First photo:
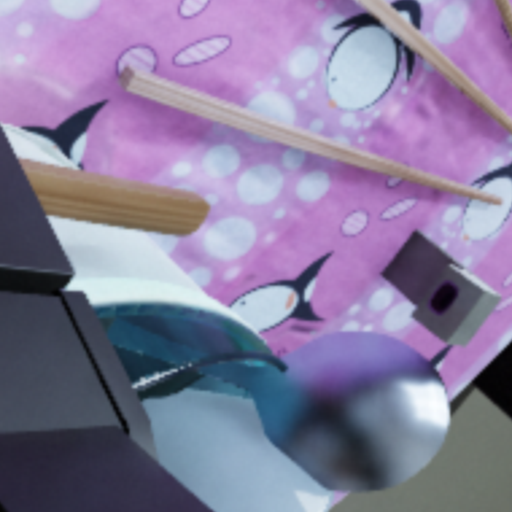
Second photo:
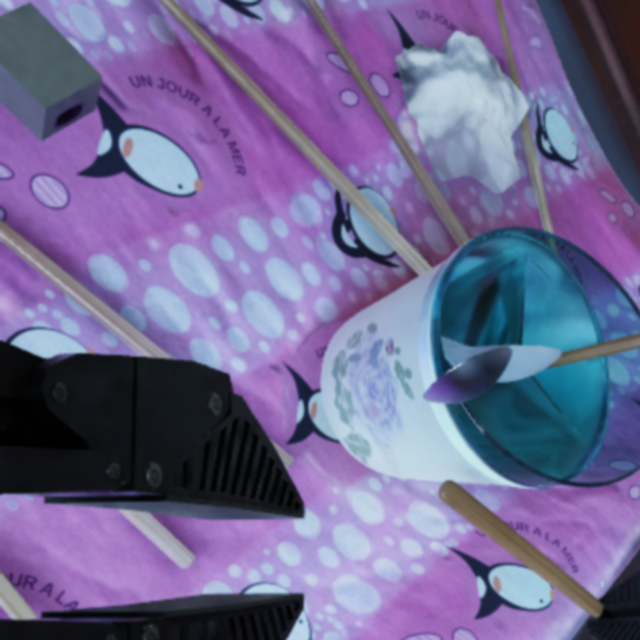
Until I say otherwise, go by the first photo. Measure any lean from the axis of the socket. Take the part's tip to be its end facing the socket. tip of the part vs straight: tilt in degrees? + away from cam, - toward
-4.8°

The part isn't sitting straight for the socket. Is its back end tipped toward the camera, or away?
Away

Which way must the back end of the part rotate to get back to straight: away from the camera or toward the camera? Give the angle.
Toward the camera, 4.8°

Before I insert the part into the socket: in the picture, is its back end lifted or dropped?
Dropped

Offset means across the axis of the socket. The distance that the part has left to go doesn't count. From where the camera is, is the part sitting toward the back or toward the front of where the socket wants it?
front
